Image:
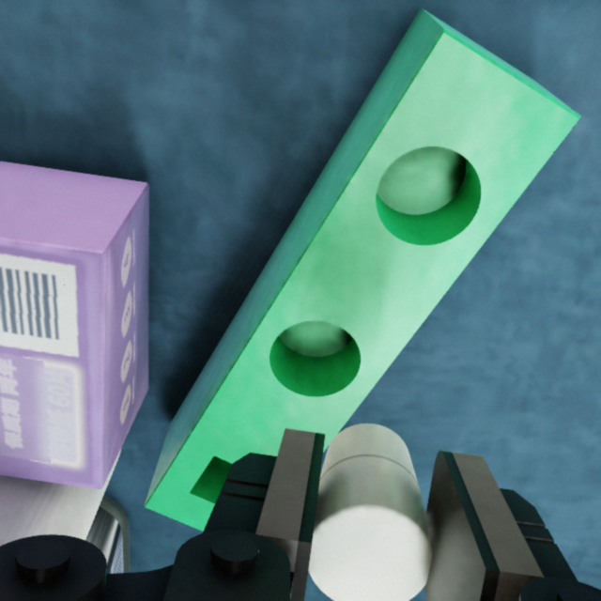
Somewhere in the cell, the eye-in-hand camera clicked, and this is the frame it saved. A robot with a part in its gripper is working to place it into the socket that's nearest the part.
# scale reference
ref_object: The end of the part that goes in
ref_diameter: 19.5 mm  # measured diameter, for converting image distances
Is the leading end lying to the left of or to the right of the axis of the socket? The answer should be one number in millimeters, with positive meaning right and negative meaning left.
11.0
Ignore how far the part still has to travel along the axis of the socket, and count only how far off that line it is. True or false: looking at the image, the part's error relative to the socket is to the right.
True
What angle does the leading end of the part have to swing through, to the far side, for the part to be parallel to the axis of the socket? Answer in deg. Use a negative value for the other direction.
-10
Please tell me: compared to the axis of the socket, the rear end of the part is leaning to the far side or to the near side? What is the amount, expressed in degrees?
10° to the near side
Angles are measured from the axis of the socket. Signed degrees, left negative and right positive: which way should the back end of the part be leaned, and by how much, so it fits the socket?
+2°
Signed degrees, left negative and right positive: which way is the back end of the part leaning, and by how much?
-2°
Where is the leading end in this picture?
(367, 459)
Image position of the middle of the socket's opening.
(315, 359)
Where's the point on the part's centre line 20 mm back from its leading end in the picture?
(368, 521)
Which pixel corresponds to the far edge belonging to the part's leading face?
(367, 495)
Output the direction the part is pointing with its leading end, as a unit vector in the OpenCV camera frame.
[0.09, -0.32, 0.94]
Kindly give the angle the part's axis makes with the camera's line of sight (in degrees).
32
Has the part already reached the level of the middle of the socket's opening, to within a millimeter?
No
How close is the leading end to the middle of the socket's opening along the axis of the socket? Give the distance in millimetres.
32.4 mm
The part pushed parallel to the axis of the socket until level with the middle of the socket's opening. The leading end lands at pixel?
(361, 367)
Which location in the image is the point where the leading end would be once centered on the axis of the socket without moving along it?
(312, 450)
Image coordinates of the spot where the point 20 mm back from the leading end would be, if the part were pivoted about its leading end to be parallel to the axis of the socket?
(373, 538)
